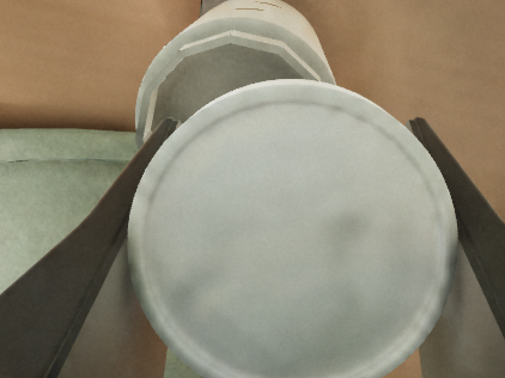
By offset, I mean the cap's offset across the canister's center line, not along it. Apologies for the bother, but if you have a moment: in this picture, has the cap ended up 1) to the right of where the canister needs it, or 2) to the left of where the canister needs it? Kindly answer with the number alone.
1
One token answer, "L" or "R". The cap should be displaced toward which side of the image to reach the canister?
L
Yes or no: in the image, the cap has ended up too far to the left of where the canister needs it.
No
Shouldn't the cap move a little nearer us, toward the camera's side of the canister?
Yes
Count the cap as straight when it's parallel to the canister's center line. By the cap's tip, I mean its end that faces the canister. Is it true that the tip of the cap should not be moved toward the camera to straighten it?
No
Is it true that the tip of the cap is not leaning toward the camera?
Yes
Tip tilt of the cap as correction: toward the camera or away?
As correction, the tip should be tilted 6.2° toward the camera.
